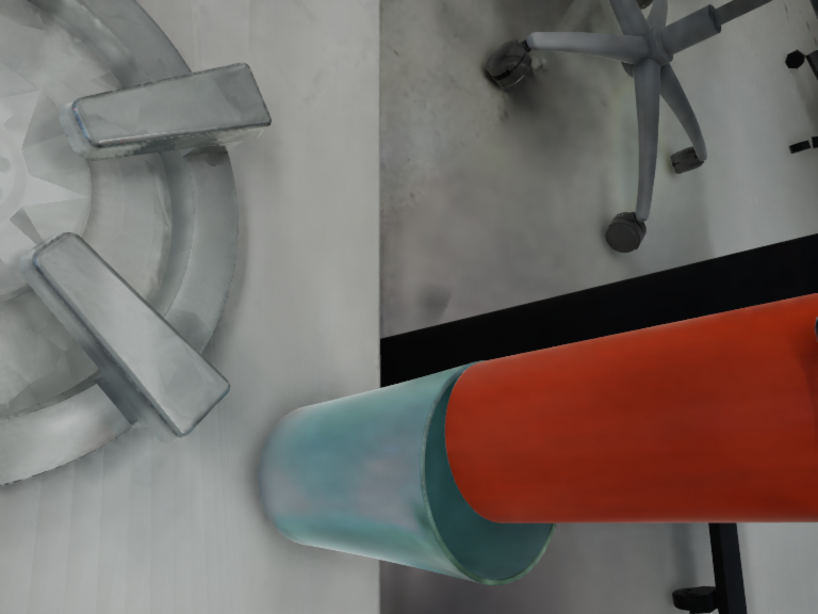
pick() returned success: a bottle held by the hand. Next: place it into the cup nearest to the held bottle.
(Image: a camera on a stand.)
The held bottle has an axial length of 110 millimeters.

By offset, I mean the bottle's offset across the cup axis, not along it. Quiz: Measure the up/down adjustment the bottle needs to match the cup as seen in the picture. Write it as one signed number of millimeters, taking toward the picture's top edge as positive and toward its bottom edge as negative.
-6 mm

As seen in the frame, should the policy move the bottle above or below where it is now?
Below

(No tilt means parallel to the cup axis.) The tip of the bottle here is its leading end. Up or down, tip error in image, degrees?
Down 2°

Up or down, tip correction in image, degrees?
Up 2°

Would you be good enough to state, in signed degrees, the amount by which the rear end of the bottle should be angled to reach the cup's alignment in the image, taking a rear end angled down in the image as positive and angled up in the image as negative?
+2°

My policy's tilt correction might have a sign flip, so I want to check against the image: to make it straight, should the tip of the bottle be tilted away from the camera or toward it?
The tip should be tilted away from the camera.

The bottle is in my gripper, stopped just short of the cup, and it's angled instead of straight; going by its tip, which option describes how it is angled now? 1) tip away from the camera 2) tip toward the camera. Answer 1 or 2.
2

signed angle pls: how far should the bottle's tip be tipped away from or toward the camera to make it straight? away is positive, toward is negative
+4°

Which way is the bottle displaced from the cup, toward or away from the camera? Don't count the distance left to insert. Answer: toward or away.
toward
